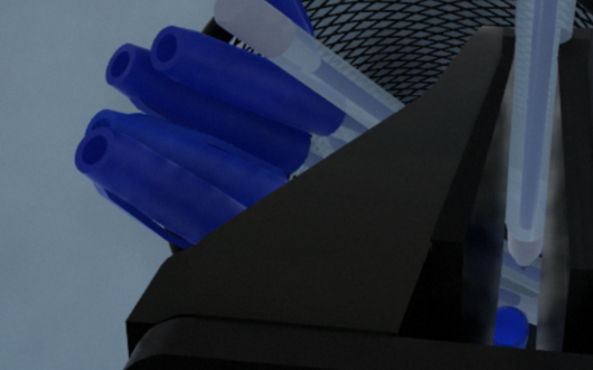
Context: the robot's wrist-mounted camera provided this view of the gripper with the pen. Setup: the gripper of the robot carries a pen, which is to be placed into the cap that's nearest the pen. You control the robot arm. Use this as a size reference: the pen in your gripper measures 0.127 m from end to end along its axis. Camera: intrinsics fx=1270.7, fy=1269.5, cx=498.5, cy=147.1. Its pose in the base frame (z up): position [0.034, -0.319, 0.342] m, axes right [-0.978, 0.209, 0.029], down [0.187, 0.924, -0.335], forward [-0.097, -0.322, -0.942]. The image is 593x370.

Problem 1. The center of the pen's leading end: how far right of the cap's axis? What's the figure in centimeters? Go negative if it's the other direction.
0.2
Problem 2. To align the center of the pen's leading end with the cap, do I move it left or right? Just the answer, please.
Left
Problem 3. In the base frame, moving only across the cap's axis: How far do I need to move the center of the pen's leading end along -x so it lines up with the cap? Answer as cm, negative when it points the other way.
-0.4
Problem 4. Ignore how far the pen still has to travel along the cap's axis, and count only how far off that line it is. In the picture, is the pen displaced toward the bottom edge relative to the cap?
No
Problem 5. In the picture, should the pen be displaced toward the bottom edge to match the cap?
Yes
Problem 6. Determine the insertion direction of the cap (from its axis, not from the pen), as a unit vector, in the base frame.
[0.00, 0.00, -1.00]
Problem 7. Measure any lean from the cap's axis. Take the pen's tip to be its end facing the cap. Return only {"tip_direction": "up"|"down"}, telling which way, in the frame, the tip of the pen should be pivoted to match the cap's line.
{"tip_direction": "up"}
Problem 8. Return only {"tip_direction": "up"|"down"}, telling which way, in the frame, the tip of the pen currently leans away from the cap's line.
{"tip_direction": "down"}
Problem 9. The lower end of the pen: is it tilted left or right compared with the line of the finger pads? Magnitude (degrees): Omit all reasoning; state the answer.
0°
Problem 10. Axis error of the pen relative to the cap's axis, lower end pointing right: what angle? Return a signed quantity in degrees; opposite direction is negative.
1
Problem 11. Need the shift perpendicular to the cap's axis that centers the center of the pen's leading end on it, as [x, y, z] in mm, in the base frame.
[3.9, 6.5, 0.0]
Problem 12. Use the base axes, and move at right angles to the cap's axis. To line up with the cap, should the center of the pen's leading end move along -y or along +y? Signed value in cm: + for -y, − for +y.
-0.6
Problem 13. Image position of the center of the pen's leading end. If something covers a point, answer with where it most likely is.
[523, 268]
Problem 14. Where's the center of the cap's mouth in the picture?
[506, 327]
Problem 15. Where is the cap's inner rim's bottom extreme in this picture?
[507, 345]
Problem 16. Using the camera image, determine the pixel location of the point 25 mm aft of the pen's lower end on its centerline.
[527, 222]
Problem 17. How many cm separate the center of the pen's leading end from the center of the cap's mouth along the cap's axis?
Hard to tell from nearly end-on: about 1 to 3.8 cm. A look from the side would help.
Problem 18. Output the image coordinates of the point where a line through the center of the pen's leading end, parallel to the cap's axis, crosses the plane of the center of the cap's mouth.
[518, 293]
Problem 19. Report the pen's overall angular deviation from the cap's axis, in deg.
5
